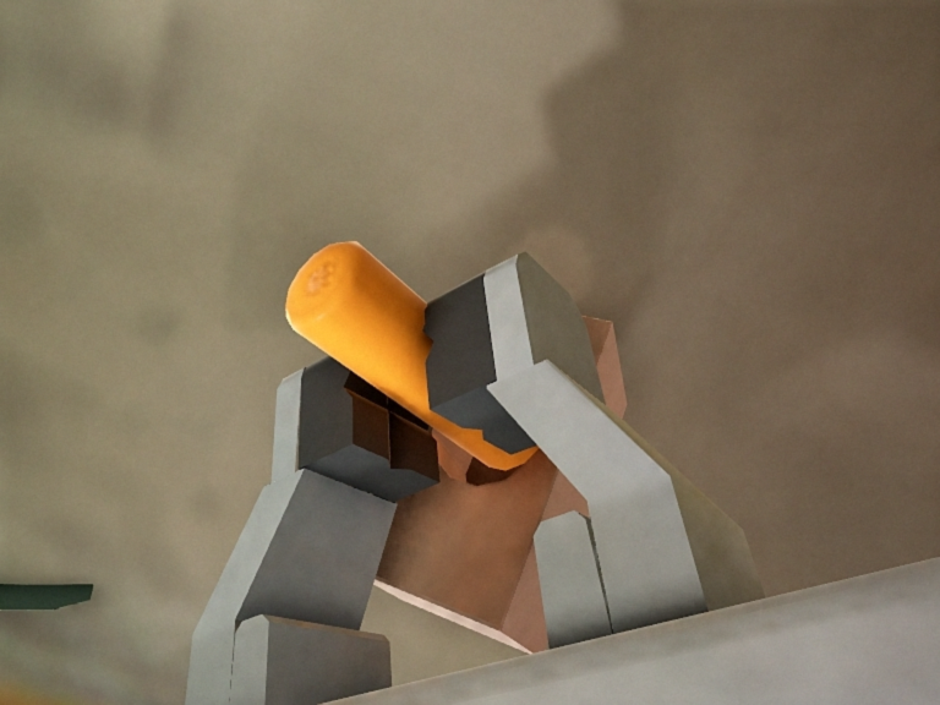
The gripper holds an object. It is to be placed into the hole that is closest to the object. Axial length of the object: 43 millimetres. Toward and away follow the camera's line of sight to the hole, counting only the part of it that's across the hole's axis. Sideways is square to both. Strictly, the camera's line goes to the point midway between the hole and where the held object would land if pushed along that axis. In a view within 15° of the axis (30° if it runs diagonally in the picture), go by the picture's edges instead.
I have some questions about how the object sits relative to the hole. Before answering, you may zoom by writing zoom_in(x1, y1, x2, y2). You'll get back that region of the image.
zoom_in(280, 230, 670, 620)
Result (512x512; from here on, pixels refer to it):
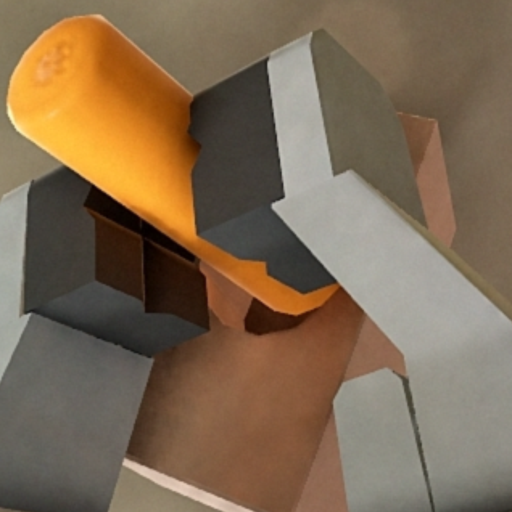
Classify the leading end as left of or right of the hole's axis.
Right
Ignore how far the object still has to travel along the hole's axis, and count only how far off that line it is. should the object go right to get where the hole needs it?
no
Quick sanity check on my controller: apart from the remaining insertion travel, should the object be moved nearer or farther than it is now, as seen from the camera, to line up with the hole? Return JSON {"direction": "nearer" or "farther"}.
{"direction": "farther"}
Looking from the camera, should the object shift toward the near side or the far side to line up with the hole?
Far side
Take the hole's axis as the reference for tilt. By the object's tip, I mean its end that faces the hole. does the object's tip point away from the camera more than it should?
no
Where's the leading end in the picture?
(310, 269)
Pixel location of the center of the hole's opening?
(267, 265)
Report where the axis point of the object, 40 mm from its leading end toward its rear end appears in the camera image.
(74, 83)
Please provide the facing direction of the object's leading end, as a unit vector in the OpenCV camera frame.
[0.58, 0.50, 0.64]
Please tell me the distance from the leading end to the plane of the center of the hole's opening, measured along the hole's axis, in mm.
2.5 mm
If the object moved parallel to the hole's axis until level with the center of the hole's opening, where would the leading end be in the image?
(314, 277)
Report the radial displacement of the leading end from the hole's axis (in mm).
6.3 mm
